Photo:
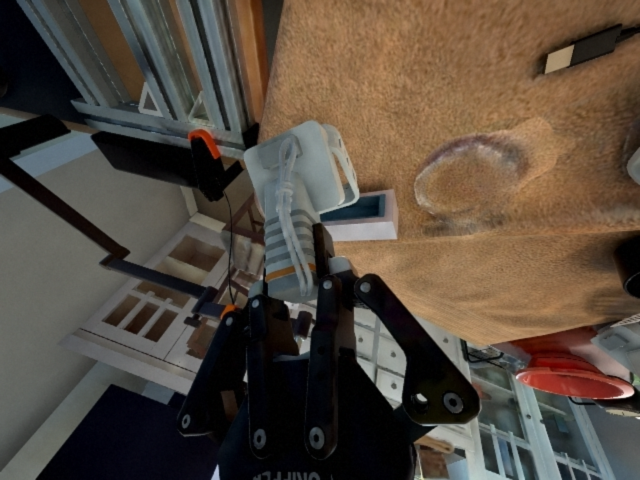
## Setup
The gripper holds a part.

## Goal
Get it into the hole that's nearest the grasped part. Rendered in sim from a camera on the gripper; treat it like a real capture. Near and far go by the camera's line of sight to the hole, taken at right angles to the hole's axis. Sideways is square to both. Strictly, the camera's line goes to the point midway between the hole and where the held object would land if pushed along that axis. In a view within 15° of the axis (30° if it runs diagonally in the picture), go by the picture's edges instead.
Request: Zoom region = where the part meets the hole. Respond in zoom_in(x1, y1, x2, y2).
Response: zoom_in(210, 50, 430, 270)
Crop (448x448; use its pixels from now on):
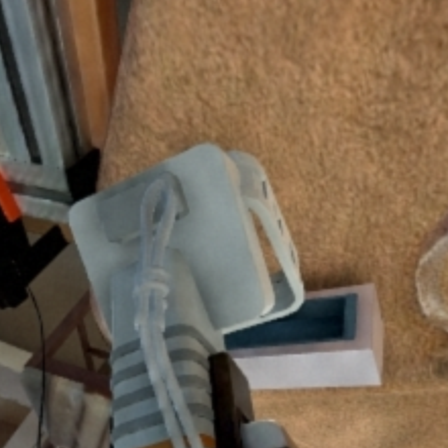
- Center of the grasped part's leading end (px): [236, 310]
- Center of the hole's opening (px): [275, 324]
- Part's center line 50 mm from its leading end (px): [191, 247]
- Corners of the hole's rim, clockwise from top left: [219, 313], [345, 297], [343, 337], [211, 348]
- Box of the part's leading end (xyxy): [184, 273, 296, 346]
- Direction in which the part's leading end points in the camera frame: [0.40, 0.39, 0.83]
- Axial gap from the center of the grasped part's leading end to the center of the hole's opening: 26.1 mm
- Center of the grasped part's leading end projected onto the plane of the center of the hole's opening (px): [253, 338]
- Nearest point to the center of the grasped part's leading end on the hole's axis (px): [259, 294]
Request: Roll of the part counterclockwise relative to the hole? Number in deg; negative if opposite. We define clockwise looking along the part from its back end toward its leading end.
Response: 13
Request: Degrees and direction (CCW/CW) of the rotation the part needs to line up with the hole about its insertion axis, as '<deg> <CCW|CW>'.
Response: 13 CW
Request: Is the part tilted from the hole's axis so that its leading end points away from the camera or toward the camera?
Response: Away
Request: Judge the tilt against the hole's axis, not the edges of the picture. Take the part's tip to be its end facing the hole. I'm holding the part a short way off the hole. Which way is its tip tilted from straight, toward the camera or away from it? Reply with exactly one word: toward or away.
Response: away
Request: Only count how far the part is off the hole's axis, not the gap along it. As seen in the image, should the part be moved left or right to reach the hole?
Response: Right
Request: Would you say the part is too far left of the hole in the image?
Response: Yes
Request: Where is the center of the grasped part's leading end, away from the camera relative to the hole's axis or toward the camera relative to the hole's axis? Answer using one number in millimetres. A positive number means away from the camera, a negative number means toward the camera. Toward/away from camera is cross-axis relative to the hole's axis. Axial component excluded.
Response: -1.0
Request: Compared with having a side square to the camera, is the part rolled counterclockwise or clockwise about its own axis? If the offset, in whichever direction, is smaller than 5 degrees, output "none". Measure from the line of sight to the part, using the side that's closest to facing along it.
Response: Clockwise
